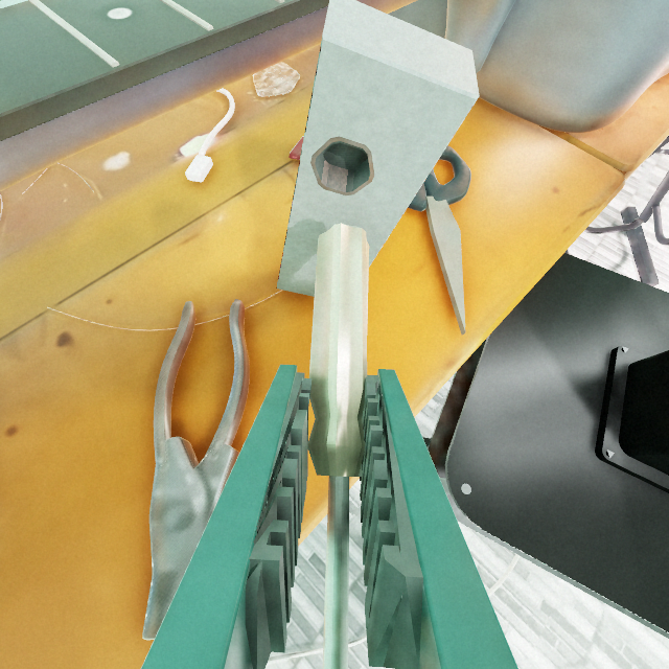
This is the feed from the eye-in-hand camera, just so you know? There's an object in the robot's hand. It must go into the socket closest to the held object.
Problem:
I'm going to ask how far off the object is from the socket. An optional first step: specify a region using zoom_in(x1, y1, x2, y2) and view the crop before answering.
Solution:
zoom_in(180, 90, 520, 430)
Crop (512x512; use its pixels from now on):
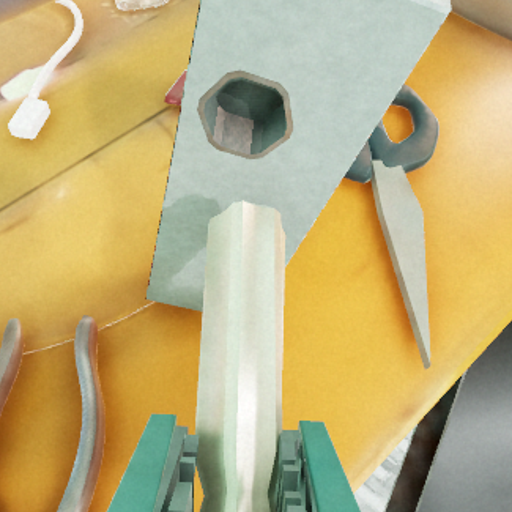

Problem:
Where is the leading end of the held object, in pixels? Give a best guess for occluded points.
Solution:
(247, 218)

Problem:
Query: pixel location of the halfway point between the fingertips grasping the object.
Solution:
(234, 481)

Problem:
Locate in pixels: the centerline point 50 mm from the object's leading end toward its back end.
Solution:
(241, 459)

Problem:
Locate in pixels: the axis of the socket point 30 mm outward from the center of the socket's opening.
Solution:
(232, 234)

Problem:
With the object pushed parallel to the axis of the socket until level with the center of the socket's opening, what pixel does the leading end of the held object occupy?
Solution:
(254, 151)

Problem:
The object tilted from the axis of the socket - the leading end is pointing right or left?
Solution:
Left

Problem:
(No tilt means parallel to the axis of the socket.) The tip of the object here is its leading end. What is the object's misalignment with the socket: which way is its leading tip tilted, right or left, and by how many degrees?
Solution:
Left, 3 degrees

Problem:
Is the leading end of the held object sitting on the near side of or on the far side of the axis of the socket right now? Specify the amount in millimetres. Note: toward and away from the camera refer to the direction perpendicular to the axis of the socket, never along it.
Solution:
Far side, 8 mm

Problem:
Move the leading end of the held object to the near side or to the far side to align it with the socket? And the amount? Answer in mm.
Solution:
Near side, 8 mm

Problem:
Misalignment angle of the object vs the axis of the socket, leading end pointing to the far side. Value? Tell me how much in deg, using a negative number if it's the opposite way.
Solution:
1

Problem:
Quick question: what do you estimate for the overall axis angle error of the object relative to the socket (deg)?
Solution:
4°
